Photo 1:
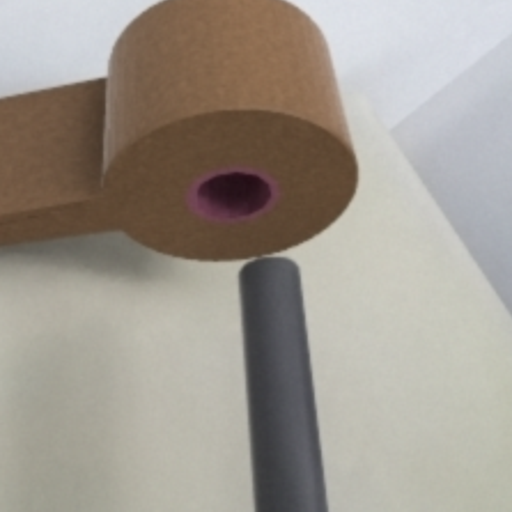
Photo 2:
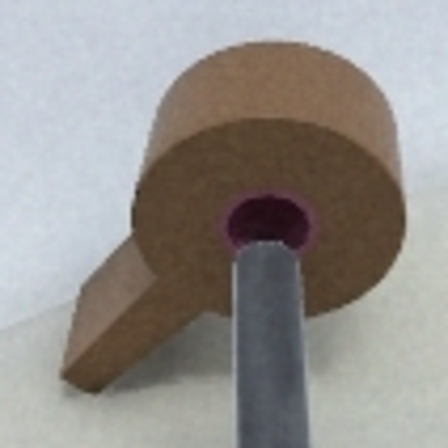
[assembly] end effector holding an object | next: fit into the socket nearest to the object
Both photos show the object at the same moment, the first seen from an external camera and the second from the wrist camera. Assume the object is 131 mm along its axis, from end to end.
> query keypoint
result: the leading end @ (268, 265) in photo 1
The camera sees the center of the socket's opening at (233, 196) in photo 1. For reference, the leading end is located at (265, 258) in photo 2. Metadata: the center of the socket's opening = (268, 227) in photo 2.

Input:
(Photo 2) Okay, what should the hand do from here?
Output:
Swing the object's back end 4° left and 6° closer to the camera, pivoting on its leading end. Move the object 7.4 mm farther from the camera. Then push it straight in.
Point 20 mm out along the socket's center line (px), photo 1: (241, 284)
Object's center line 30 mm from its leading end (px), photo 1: (285, 444)
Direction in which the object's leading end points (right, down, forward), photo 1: [-0.09, -0.86, 0.50]
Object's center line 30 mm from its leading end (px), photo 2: (271, 391)
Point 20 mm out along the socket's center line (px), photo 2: (264, 291)
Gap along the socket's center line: 19.8 mm
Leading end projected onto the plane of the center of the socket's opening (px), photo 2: (270, 197)
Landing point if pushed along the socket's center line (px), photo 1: (257, 177)
